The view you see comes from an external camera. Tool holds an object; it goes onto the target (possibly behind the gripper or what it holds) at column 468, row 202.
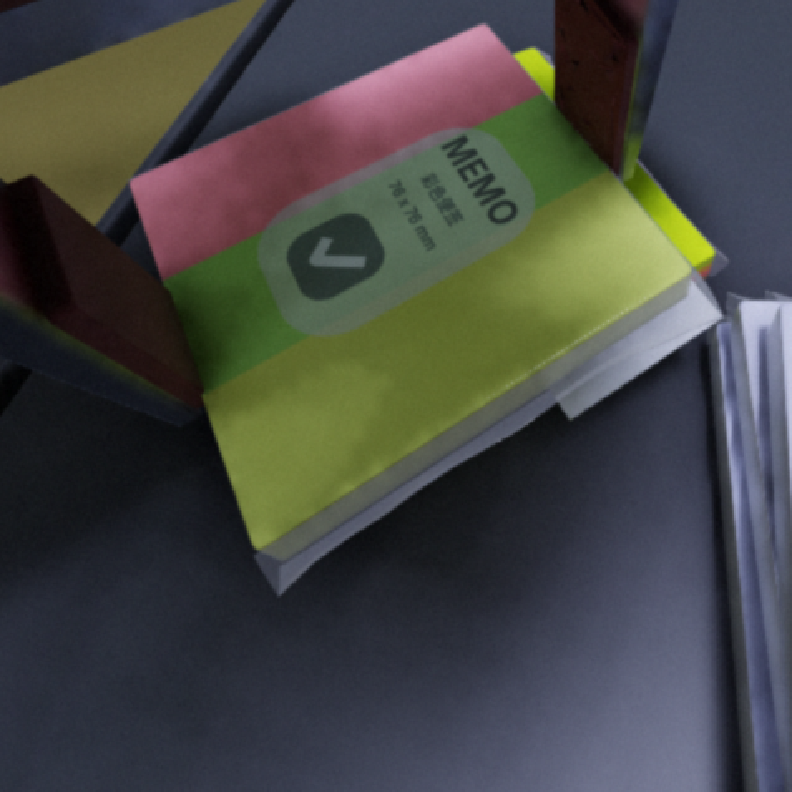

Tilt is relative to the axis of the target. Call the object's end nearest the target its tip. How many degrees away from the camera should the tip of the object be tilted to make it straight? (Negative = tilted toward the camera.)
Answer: -3°
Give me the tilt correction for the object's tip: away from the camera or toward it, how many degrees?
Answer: Toward the camera, 3°
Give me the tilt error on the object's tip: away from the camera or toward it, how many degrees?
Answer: Away from the camera, 3°
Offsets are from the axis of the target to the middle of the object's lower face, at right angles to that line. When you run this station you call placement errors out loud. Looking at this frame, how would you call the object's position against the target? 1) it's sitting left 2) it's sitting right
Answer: 1
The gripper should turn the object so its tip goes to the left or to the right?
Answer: So the tip goes to the left.
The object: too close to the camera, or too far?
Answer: Too close
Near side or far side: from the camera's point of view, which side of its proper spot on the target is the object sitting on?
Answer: Near side
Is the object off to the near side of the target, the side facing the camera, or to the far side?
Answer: near
